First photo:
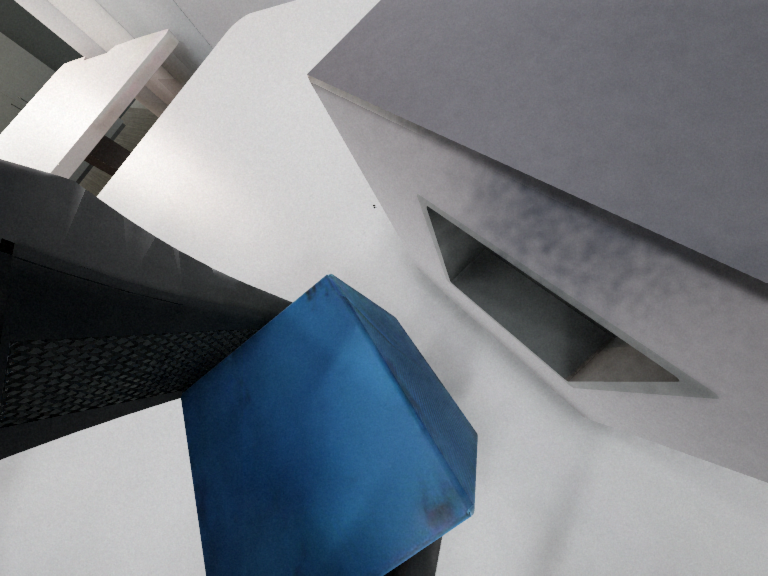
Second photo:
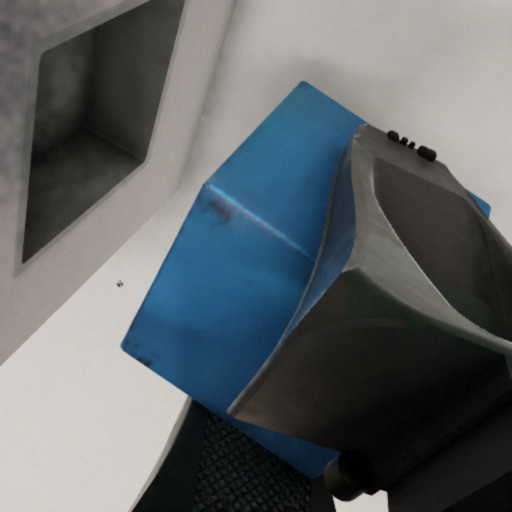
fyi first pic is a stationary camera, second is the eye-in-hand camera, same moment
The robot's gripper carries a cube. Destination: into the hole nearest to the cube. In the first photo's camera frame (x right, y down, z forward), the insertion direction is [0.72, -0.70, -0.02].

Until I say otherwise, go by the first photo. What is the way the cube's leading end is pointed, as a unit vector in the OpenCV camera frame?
[0.78, -0.62, -0.09]
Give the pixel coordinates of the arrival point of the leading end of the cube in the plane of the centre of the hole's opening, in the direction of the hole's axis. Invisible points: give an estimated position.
[494, 291]
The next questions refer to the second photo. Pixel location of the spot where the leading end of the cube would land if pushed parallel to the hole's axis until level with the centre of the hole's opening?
[94, 145]
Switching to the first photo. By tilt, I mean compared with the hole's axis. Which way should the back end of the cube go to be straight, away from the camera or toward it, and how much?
Toward the camera, 2 degrees.
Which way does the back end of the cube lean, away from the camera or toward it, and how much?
Away from the camera, 2 degrees.
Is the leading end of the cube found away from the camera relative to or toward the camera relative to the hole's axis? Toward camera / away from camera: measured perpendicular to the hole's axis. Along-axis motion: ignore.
toward
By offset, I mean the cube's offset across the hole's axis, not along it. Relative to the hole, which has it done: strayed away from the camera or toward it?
toward
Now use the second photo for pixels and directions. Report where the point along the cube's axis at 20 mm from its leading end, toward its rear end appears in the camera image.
[289, 263]
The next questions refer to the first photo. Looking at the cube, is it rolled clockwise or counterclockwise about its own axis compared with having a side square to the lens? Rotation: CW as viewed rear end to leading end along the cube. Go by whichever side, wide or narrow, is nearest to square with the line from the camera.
counterclockwise
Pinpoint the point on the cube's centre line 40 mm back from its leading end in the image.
[307, 447]
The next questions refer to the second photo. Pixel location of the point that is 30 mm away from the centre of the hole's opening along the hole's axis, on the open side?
[226, 187]
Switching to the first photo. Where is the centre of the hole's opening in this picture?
[506, 306]
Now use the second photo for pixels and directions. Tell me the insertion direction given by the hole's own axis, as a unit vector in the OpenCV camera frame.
[-0.87, -0.49, 0.09]
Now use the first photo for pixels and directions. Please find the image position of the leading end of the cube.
[415, 366]
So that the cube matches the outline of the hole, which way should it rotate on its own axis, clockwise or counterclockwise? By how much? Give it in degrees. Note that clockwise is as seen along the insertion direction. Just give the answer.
counterclockwise, 1°
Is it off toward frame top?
Yes
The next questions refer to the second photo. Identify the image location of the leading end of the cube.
[211, 210]
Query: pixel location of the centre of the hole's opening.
[106, 121]
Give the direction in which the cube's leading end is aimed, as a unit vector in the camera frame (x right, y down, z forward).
[-0.83, -0.56, 0.00]
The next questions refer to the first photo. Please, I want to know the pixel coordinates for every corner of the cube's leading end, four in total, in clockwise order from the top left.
[329, 270], [395, 316], [479, 435], [477, 517]
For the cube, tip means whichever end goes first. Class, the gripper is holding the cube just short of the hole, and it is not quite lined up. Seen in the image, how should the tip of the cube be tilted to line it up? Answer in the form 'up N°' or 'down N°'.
up 6°
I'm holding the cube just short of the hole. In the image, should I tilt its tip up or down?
Up
